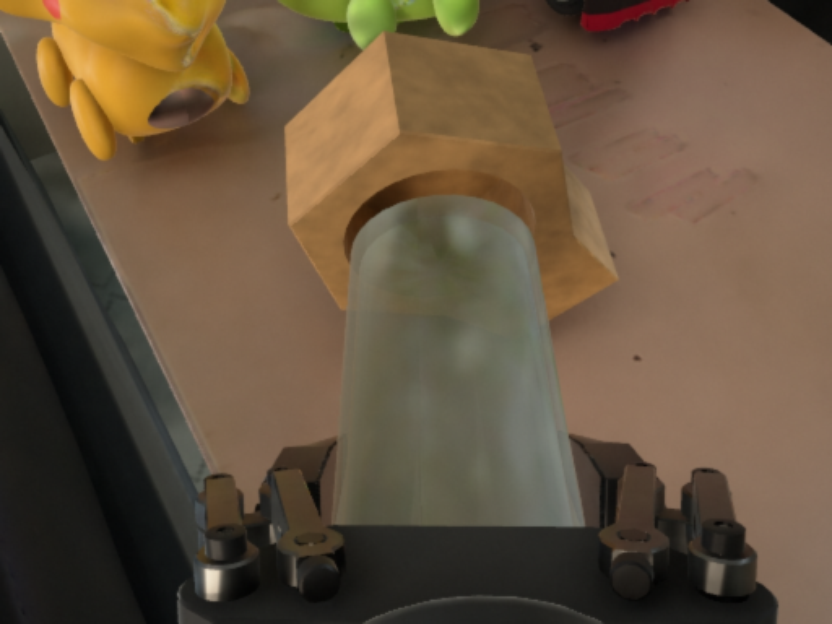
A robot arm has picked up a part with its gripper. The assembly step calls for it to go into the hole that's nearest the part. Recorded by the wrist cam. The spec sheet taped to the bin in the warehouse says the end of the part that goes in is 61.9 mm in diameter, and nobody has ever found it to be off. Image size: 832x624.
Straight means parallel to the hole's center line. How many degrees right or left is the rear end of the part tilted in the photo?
6° left.

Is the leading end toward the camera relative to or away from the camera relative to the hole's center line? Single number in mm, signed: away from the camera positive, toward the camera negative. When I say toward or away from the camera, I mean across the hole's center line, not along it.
0.4
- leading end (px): [442, 258]
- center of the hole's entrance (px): [440, 239]
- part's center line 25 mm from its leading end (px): [446, 321]
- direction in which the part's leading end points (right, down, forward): [-0.02, -0.82, 0.57]
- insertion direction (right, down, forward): [-0.12, -0.81, 0.57]
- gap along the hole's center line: 7.8 mm
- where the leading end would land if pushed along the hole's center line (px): [439, 240]
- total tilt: 6 degrees
